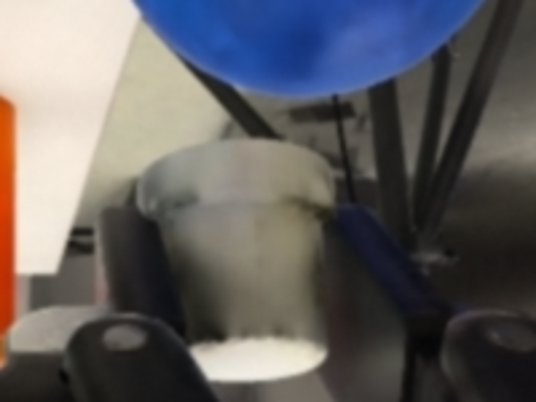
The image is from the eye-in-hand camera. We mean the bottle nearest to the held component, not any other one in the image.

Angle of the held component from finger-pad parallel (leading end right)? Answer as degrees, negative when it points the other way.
+1

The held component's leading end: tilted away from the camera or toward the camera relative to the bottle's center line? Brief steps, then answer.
If it were straight, the held component would be seen about 70° from end-on
It's seen about 66° from end-on
Its back end leans 70 - 66 = 4° toward the camera, so its leading end points away from the camera
Answer: Away

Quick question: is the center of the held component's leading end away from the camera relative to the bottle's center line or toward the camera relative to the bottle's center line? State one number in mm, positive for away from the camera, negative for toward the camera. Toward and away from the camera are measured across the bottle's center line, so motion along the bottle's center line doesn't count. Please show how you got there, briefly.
Leading end at (232, 179), bottle at (334, 80)
Gap along the axis ≈ 15.9 mm
Pushed straight on, it lands at (226, 71)
Its miss has a component of 18.1 px toward the camera
Scale that way ≈ 3.05 px/mm
Offset = 18.1 / 3.05 = 5.9 mm
Answer: -5.9

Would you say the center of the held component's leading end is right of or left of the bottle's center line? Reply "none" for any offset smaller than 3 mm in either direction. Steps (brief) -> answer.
Leading end at (232, 179), bottle at (334, 80)
Gap along the axis ≈ 15.9 mm
Pushed straight on, it lands at (226, 71)
Its miss has a component of 107.1 px left
Scale that way ≈ 7.43 px/mm
Offset = 107.1 / 7.43 = 14.4 mm
Answer: Left

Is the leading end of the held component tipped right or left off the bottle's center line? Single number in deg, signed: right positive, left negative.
-1

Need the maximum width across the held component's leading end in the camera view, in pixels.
195 px

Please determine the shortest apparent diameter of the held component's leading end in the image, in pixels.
79 px

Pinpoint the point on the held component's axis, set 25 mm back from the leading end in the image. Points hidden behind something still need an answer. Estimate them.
(248, 363)

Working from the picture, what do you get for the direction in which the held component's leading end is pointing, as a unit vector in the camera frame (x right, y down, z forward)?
[0.01, -0.90, 0.43]

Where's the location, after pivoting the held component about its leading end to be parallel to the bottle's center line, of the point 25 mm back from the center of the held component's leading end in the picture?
(245, 366)
